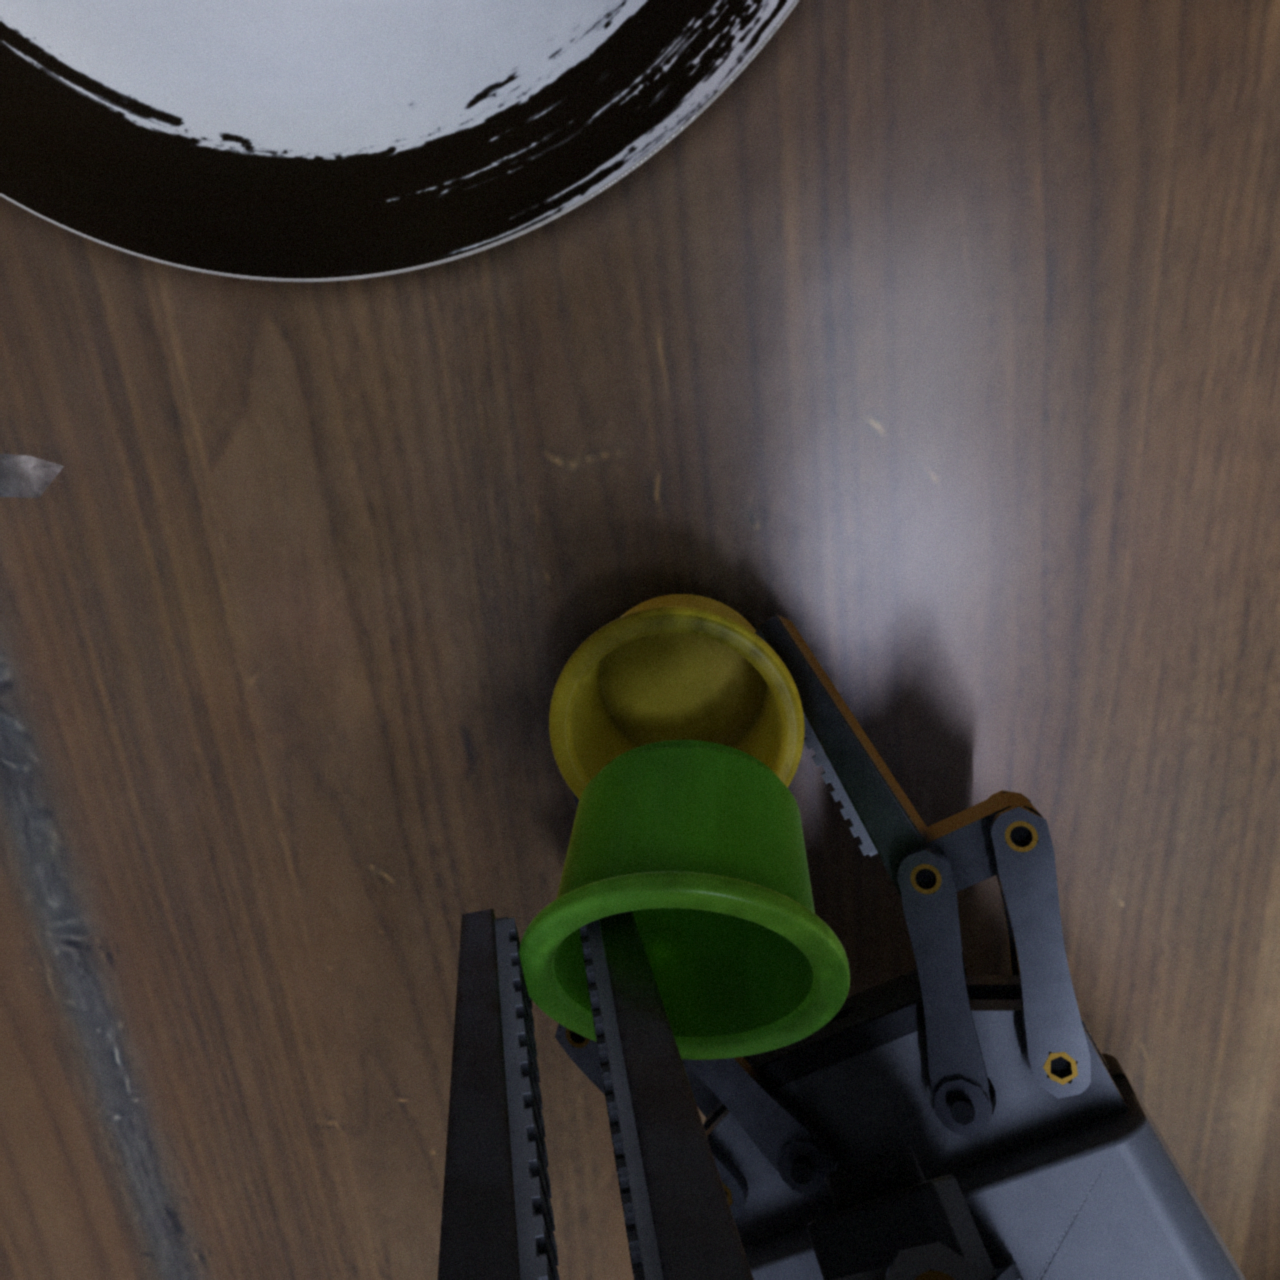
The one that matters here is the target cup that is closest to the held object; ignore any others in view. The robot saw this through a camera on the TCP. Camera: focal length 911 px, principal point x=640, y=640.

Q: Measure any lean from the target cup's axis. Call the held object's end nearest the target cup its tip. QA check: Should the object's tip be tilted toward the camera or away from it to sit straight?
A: The tip should be tilted 22.3° away from the camera.
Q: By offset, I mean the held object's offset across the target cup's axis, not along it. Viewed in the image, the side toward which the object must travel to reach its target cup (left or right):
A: Left
